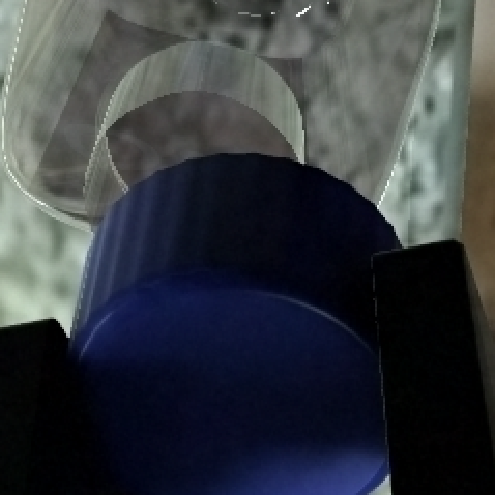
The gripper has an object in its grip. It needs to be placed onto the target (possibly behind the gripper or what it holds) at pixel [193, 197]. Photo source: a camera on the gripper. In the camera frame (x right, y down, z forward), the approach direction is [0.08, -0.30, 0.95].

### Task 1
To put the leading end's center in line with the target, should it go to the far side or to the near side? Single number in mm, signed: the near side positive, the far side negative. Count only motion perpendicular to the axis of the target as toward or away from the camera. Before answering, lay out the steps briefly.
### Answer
Leading end at (246, 290), target at (193, 197)
Gap along the axis ≈ 28.1 mm
Pushed straight on, it lands at (251, 178)
Its miss has a component of 25.3 px to the near side
Scale that way ≈ 8.11 px/mm
Offset = 25.3 / 8.11 = 3.1 mm
So: -3.1
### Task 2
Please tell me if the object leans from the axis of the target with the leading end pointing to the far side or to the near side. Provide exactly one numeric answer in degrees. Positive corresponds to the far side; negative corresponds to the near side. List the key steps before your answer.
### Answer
If it were straight, the object would be seen about 27° from end-on
It's seen about 39° from end-on
Its tail end leans 39 - 27 = 12° to the far side, so its leading end points to the near side
So: -12
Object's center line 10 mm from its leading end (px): (240, 361)
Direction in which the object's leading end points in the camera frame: [0.10, -0.49, 0.86]
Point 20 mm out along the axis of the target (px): (182, 275)
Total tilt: 12°
